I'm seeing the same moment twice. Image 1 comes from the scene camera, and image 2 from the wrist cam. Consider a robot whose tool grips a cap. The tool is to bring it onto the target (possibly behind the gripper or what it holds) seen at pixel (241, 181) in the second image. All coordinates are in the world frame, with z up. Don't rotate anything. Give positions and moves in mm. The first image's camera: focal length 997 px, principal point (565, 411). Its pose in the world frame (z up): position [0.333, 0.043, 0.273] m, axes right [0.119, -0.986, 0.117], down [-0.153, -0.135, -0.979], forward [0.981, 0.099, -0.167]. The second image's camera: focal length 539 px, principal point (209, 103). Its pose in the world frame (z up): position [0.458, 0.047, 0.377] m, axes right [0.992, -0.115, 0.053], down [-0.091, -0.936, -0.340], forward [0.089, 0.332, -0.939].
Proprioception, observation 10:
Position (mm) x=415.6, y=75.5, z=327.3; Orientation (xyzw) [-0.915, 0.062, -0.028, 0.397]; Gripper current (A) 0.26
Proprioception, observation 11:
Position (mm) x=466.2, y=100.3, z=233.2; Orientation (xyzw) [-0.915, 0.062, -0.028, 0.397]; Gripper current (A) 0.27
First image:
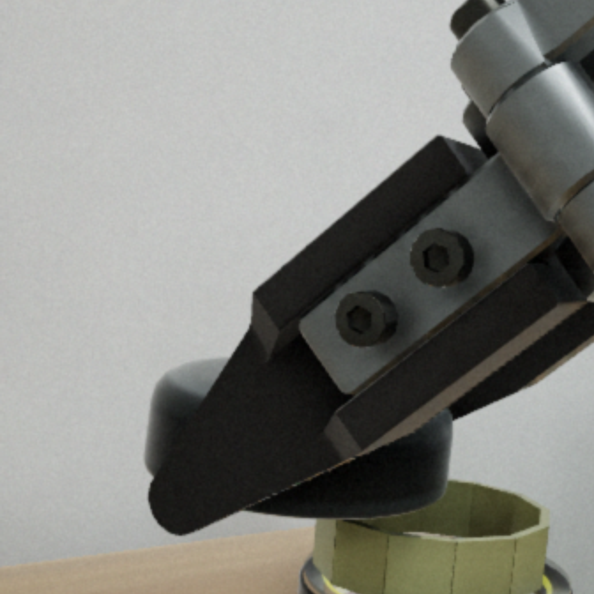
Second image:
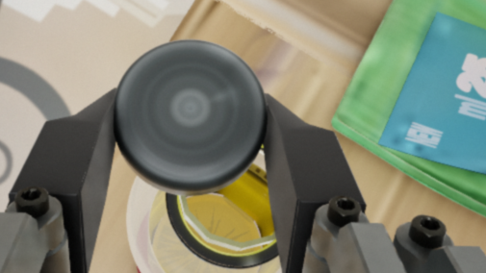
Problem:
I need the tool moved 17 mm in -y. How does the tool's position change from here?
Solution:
x=0.0, y=-17.0, z=0.0
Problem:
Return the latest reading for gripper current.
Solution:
0.27 A
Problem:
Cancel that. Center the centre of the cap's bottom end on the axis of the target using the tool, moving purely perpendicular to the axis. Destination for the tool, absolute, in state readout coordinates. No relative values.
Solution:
x=478.8, y=83.2, z=233.2
